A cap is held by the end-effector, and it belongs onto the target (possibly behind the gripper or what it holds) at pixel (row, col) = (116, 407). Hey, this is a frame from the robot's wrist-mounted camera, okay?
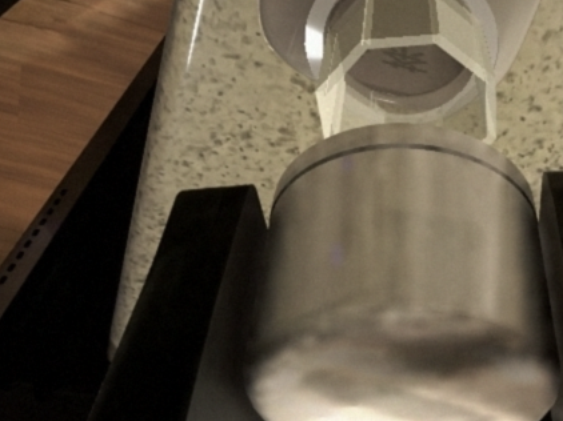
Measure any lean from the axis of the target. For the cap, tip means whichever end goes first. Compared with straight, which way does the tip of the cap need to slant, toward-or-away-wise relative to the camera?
Away from the camera
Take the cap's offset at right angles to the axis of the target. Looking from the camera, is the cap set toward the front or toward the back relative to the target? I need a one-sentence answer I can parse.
It is set toward the back.
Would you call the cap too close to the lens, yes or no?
No
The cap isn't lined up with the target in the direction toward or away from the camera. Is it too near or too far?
Too far
